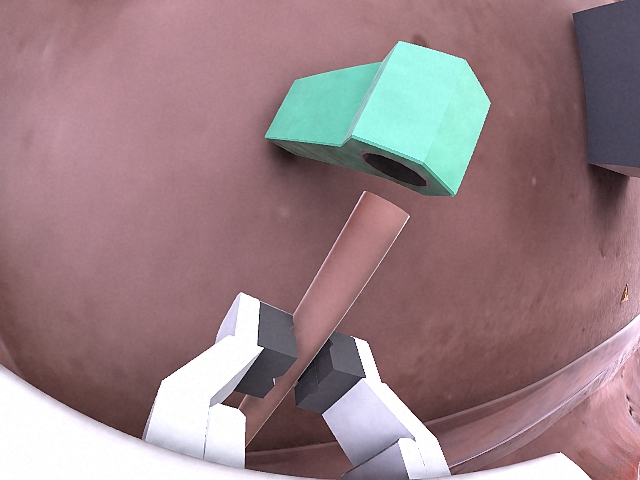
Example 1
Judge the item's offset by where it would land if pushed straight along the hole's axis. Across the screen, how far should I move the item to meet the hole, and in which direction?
2 mm to the left
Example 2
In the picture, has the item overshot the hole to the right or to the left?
It has overshot to the right.
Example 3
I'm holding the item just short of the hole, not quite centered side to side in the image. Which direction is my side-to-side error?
Rightward.
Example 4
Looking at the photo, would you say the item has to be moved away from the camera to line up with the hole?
Yes
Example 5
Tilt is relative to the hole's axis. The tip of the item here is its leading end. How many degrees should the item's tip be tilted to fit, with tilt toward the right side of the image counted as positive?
-3°
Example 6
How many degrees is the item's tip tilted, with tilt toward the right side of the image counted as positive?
3°
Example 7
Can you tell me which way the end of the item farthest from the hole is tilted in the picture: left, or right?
Left
